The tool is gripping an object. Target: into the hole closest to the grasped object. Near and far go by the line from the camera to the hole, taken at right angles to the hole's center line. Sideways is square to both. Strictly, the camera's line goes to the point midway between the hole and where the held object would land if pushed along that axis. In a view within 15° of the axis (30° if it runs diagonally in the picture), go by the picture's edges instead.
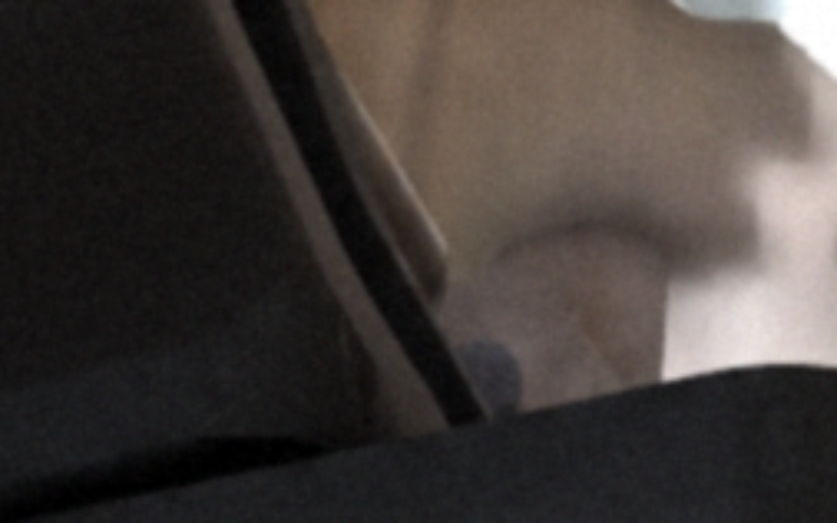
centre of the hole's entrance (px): [475, 387]
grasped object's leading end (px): [433, 299]
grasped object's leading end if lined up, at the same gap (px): [404, 291]
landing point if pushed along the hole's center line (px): [503, 395]
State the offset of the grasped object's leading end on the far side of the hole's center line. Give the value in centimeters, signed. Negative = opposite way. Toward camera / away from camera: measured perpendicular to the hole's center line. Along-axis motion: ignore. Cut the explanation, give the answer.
-0.23
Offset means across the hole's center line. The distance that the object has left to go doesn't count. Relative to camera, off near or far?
Near
